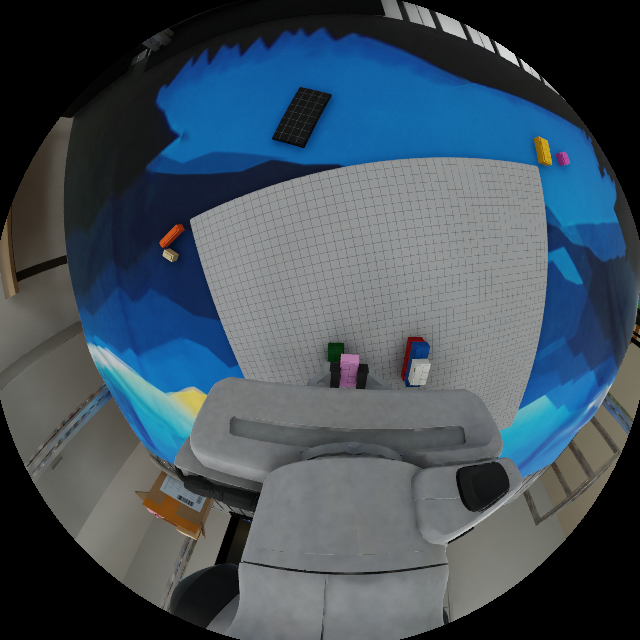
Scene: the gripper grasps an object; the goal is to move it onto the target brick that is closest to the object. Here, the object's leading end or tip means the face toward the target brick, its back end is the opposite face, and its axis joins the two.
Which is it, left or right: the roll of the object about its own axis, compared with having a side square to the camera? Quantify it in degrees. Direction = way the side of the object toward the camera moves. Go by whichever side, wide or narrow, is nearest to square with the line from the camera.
right, 5.9°
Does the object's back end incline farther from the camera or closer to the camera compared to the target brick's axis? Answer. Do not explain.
farther
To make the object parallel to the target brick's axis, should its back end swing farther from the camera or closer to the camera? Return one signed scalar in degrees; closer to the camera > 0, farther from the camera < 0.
8.2
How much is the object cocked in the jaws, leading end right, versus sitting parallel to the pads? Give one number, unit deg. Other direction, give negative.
-0.1
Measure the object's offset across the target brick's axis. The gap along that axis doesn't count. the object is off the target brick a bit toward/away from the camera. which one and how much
toward, 3.1 mm
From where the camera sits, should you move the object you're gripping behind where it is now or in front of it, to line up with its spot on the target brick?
Behind
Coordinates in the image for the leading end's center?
(348, 367)
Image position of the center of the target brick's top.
(335, 362)
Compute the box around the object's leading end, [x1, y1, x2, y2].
[338, 353, 358, 379]
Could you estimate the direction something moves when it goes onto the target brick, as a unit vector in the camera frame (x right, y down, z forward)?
[0.10, -0.38, 0.92]
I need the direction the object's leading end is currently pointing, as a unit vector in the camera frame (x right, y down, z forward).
[0.10, -0.51, 0.85]
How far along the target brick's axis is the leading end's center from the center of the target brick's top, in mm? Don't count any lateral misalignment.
12.9 mm
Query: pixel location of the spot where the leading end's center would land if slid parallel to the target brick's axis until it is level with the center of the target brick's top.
(348, 359)
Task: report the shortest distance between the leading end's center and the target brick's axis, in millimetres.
12.7 mm
